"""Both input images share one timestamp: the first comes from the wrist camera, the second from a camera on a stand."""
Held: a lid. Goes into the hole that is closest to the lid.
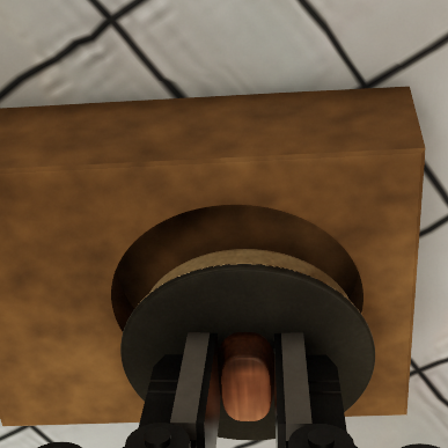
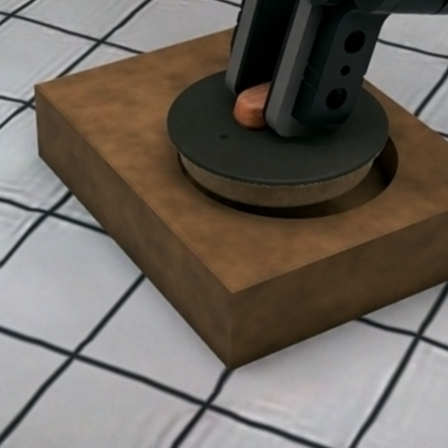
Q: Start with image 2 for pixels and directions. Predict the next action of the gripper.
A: Move the lid 3.0 mm to the right and 5.1 mm further from the camera. Then slide it straight in.
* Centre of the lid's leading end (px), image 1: [248, 327]
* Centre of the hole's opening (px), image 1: [236, 303]
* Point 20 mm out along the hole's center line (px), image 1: [235, 365]
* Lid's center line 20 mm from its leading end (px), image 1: [246, 391]
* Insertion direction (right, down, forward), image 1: [0.03, -0.62, 0.79]
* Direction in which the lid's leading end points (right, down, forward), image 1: [0.05, -0.62, 0.78]
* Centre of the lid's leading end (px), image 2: [276, 153]
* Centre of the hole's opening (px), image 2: [287, 152]
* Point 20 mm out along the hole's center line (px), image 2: [290, 91]
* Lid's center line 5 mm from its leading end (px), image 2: [277, 137]
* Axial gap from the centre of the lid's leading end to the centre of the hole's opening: 3.1 mm
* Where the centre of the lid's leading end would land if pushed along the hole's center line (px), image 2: [276, 162]
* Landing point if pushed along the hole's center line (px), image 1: [248, 318]

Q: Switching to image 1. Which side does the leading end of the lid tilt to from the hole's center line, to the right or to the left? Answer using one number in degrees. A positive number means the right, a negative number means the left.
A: +1

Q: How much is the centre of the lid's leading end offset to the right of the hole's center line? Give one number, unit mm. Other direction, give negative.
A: +2.9

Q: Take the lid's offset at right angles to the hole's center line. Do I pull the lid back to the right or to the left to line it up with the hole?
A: left

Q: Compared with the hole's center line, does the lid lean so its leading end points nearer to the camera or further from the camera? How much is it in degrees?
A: 0°
